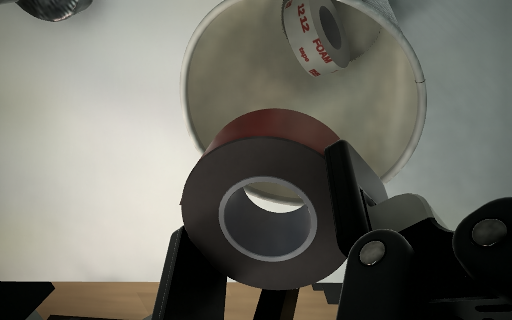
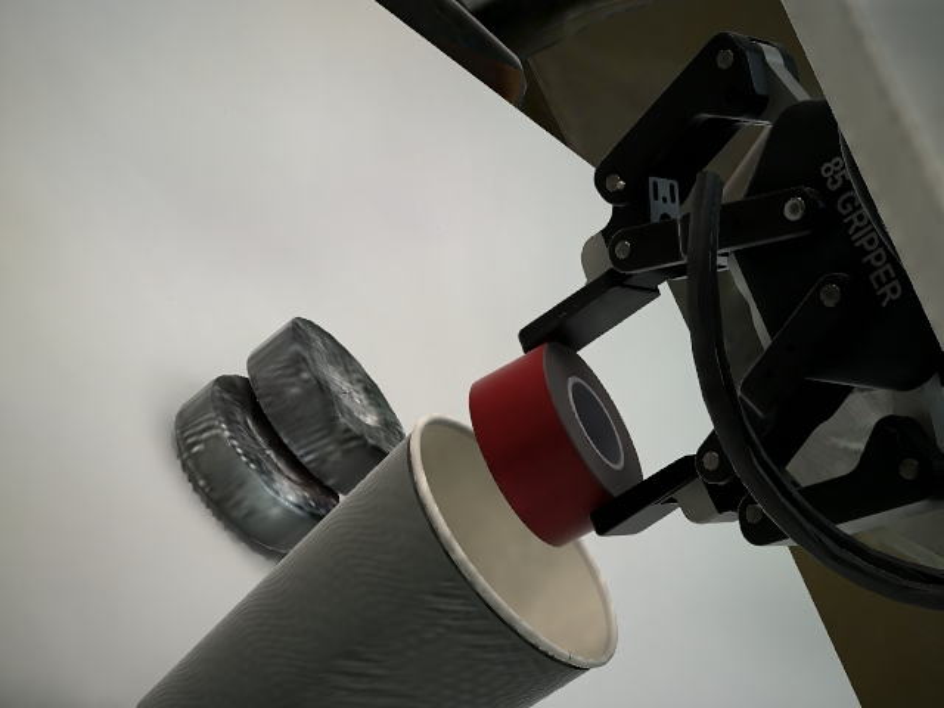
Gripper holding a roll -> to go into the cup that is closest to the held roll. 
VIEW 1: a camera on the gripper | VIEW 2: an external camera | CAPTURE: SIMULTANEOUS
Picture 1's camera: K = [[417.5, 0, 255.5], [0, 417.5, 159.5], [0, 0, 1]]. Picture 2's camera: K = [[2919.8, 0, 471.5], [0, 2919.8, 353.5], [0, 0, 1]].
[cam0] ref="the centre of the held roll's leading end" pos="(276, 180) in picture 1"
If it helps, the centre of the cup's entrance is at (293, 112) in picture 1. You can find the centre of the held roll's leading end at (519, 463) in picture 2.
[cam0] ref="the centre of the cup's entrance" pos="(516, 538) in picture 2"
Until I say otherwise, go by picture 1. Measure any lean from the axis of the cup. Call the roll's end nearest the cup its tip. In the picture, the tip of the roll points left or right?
left
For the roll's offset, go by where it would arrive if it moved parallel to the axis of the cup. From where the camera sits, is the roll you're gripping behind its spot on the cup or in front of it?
Behind
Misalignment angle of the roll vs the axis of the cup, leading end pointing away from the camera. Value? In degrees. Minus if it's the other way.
+10
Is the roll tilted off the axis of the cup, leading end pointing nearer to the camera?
No
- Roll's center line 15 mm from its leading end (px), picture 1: (270, 202)
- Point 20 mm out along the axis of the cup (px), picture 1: (281, 141)
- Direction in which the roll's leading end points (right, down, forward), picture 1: [0.17, -0.41, 0.89]
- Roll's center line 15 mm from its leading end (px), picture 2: (564, 439)
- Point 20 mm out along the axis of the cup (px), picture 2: (567, 497)
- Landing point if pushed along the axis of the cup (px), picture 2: (473, 499)
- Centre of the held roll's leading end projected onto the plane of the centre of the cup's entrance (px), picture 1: (286, 153)
